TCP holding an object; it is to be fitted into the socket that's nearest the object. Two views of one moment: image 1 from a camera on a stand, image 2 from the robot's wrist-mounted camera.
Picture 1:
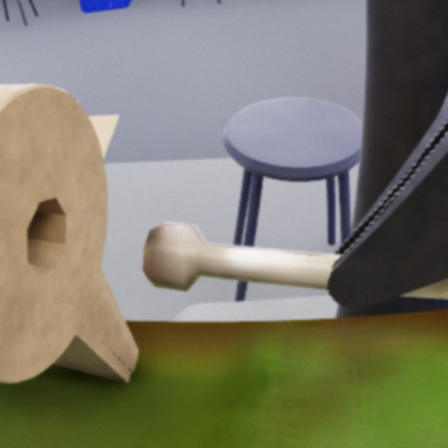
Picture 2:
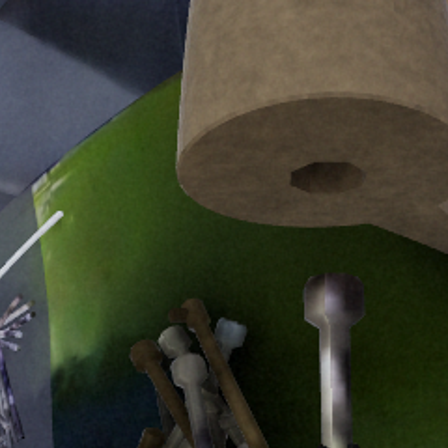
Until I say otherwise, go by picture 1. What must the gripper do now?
It's lined up and straight, so guide it straight in.
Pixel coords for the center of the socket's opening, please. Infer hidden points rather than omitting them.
x=47, y=237
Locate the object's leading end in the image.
x=152, y=253
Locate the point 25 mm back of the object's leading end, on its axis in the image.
x=301, y=269
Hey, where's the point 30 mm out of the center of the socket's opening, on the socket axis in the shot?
x=208, y=258
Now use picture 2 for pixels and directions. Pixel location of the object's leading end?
x=333, y=279
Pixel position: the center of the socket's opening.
x=327, y=178
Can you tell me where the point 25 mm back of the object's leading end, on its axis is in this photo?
x=336, y=418
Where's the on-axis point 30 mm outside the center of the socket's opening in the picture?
x=335, y=332
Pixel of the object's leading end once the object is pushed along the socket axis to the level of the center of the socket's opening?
x=328, y=179
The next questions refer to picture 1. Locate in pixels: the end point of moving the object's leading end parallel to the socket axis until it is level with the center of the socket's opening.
x=47, y=238
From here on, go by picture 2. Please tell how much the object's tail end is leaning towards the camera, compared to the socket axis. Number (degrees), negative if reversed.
+1
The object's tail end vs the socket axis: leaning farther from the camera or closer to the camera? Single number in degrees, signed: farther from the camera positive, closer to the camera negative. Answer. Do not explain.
-1
